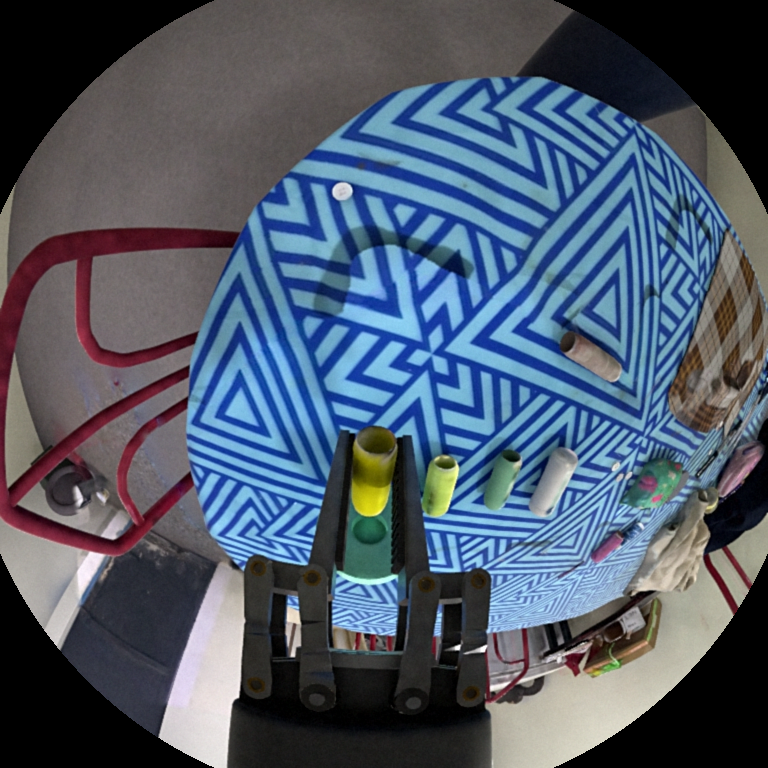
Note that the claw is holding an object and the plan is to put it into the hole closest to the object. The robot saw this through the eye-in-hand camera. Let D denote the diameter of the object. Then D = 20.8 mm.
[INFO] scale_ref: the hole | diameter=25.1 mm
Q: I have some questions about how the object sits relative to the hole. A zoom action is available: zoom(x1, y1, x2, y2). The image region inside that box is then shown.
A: zoom(260, 410, 430, 580)
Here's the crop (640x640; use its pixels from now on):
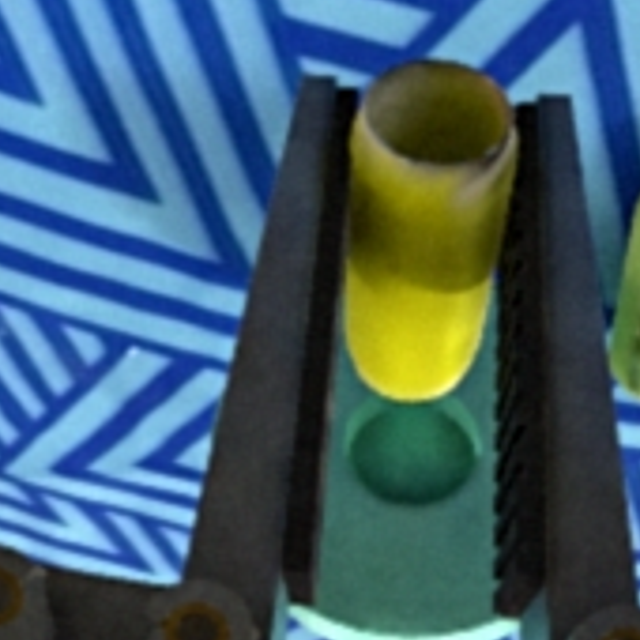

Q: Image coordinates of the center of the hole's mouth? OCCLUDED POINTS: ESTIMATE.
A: (411,444)

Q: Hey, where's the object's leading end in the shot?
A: (410,350)

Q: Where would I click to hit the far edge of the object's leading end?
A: (409,303)

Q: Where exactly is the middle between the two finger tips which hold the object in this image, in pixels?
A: (431,147)

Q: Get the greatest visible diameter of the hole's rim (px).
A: 136

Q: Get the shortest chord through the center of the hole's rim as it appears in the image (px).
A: 122

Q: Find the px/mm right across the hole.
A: 5.4

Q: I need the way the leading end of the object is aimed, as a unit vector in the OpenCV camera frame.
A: [-0.10, 0.80, 0.59]

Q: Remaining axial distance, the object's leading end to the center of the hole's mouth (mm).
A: 35 mm

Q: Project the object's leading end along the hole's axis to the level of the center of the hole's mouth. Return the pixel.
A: (410,428)

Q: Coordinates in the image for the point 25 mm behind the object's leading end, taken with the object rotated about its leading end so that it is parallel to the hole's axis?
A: (409,275)

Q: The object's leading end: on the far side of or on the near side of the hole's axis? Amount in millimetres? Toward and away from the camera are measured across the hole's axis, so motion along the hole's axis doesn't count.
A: 3 mm to the far side

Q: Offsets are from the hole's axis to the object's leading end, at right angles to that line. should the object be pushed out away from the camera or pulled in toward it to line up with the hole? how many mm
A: pulled in toward the camera, 3 mm

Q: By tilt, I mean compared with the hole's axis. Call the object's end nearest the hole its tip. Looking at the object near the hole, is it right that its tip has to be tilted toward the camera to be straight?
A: No

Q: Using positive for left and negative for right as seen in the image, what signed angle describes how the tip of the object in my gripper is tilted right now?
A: 3°

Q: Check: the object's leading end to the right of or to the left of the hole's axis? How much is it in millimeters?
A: 0 mm
